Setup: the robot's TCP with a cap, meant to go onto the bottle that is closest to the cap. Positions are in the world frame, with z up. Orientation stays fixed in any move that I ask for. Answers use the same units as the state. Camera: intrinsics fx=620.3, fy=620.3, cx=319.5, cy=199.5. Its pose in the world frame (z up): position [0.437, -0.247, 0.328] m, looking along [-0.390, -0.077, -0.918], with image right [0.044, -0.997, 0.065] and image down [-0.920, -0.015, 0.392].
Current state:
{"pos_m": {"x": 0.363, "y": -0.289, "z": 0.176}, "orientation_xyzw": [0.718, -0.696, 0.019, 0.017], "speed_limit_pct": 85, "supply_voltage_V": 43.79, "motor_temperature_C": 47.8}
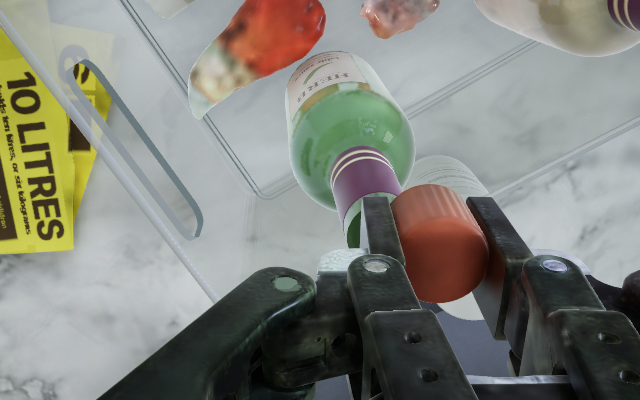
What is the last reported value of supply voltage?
43.79 V
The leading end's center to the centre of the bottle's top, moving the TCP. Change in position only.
{"x": -0.008, "y": 0.010, "z": -0.008}
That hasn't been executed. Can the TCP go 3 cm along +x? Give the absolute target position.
{"x": 0.393, "y": -0.289, "z": 0.176}
